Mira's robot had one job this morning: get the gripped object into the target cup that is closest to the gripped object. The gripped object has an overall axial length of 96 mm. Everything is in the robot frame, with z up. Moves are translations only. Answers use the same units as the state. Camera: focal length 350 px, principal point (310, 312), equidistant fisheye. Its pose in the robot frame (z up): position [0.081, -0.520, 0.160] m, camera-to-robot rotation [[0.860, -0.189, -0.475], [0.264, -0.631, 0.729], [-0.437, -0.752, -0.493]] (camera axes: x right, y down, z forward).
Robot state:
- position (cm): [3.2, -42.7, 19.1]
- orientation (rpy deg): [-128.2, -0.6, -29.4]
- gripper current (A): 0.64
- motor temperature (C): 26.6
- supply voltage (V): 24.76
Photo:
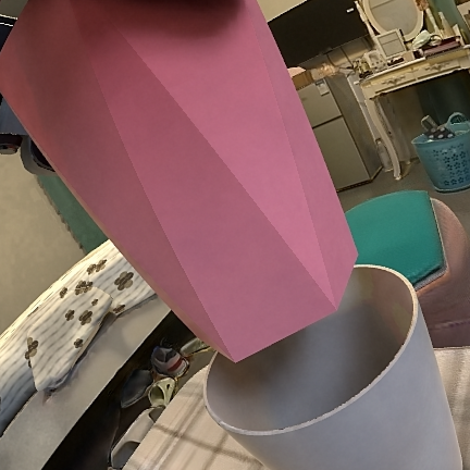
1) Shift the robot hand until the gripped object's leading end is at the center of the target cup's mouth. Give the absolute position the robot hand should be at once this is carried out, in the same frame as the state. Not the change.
[3.5, -43.0, 17.7]
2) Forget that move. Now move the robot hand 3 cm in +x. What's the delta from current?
[3.0, 0.0, 0.0]
